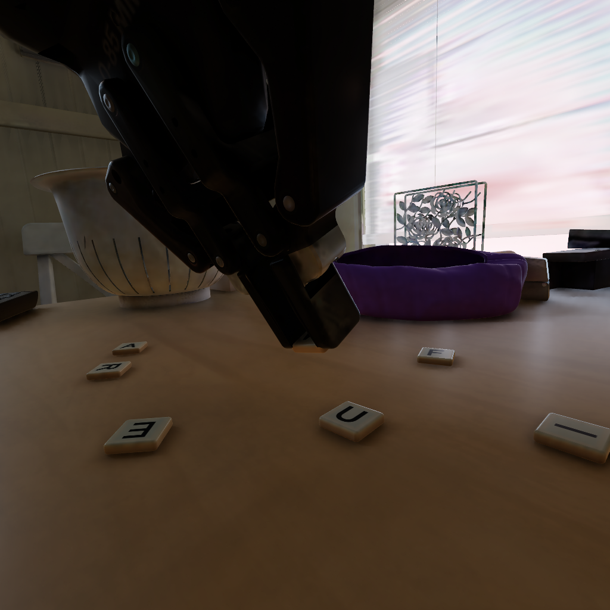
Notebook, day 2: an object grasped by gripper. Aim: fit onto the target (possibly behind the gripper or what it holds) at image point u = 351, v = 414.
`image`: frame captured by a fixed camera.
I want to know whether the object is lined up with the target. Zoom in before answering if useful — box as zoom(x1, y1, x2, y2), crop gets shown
zoom(190, 280, 400, 490)
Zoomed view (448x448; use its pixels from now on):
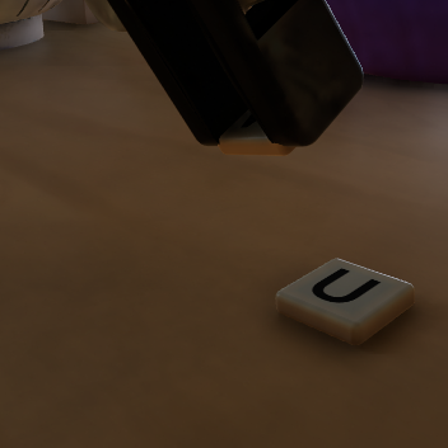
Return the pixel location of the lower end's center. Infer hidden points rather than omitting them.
[283, 127]
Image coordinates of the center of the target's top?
[345, 287]
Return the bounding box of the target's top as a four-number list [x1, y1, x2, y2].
[271, 254, 418, 327]
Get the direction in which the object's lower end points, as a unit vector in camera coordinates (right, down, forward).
[0.46, 0.85, 0.27]
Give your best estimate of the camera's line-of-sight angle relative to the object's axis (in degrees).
67.7°
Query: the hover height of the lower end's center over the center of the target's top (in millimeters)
28 mm
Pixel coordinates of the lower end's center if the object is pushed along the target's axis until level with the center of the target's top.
[290, 268]
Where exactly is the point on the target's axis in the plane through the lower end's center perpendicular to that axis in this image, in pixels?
[339, 137]
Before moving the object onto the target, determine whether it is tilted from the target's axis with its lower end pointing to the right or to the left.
Right
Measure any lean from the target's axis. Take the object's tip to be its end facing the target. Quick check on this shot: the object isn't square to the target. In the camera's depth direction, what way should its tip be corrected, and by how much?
Toward the camera, 9.4°
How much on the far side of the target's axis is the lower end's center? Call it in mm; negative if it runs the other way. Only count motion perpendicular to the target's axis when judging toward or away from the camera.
8
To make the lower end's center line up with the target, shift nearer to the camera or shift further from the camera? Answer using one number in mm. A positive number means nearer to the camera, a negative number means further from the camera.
8
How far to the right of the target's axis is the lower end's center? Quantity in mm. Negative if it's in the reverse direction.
-10
